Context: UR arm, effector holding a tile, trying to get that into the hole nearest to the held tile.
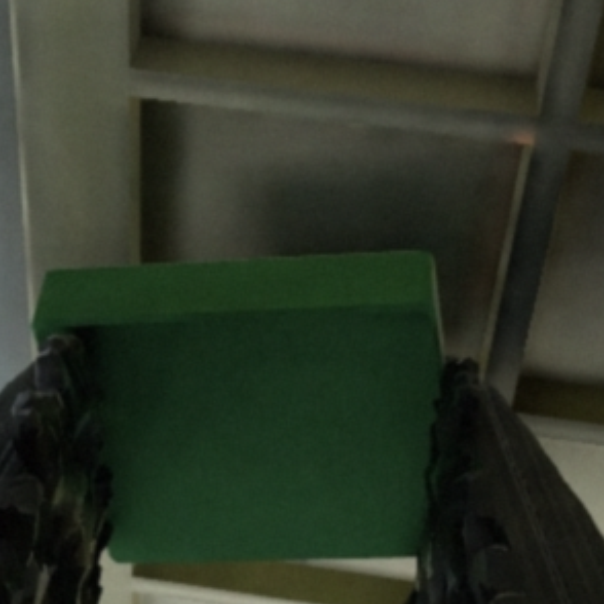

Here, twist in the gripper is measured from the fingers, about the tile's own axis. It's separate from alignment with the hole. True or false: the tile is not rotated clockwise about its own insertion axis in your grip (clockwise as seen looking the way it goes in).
True
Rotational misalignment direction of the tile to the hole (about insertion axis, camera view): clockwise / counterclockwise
counterclockwise
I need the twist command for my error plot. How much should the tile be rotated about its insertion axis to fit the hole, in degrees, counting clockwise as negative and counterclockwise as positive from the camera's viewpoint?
-11°
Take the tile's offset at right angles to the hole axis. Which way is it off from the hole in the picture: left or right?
Left
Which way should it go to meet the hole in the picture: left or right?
Right
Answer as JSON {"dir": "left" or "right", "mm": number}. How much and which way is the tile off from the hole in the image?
{"dir": "left", "mm": 2}
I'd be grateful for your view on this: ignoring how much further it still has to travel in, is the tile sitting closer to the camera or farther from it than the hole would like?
farther
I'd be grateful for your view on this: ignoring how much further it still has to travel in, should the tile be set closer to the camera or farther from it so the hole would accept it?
closer
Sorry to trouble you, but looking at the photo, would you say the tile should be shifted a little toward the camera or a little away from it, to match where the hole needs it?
toward
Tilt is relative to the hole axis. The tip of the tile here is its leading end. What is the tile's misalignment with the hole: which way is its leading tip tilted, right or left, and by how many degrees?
Left, 3 degrees
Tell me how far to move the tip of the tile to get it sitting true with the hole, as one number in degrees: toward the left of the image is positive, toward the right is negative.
-3°
